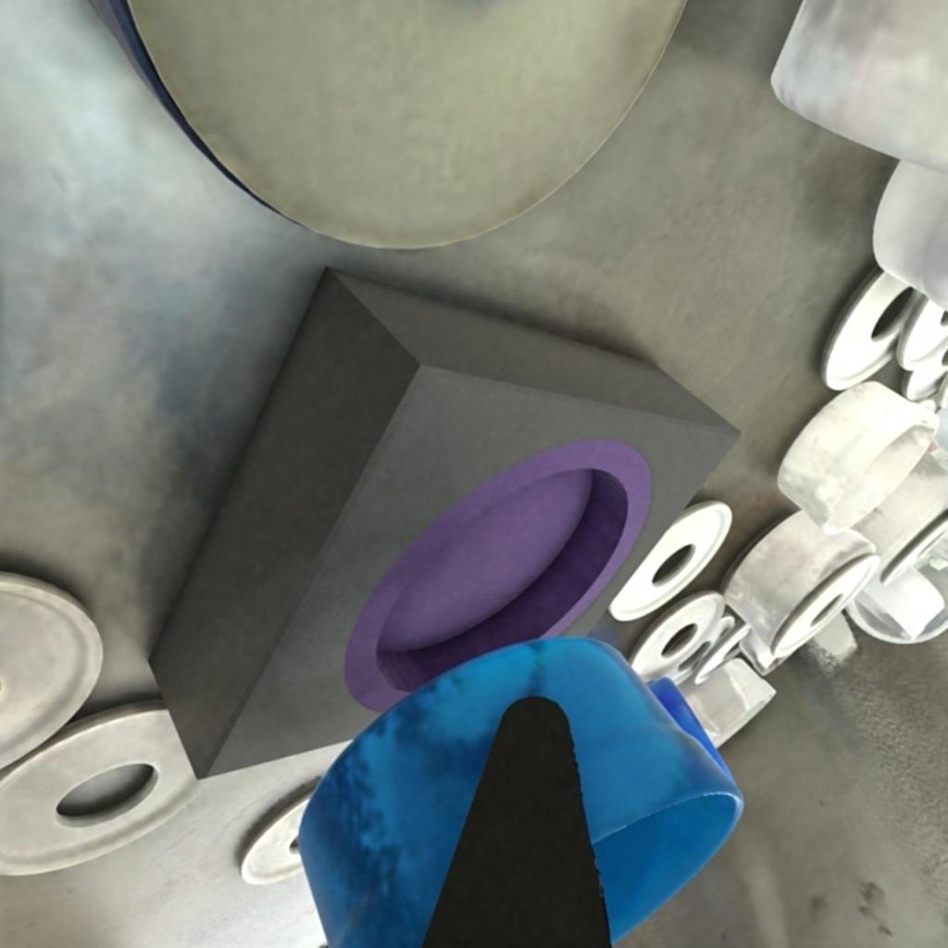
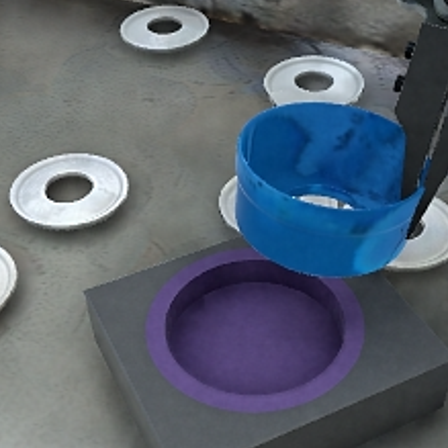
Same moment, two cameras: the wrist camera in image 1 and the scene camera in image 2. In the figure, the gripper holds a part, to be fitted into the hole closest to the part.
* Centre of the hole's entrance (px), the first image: x=510, y=588
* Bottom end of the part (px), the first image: x=469, y=752
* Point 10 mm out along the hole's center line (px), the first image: x=540, y=624
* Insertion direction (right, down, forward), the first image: [-0.55, -0.62, 0.56]
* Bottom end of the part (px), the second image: x=320, y=224
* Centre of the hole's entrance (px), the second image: x=254, y=322
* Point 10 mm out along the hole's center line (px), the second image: x=254, y=302
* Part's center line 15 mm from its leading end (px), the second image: x=327, y=186
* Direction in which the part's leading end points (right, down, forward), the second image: [-0.09, 0.72, 0.69]
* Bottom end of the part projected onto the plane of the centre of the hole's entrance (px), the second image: x=316, y=280
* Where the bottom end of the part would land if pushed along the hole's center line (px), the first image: x=386, y=628
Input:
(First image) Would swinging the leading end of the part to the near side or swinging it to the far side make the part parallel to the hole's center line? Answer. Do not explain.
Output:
Near side
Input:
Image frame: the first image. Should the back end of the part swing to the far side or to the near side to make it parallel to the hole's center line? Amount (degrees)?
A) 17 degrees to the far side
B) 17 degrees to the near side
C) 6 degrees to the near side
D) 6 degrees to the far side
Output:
D
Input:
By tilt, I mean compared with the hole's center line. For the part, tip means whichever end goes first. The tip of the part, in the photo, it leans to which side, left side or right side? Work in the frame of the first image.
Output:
right
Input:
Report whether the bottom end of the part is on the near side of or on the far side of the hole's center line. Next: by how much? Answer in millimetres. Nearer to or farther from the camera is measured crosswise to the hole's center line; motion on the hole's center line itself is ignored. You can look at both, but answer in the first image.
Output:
18 mm to the near side
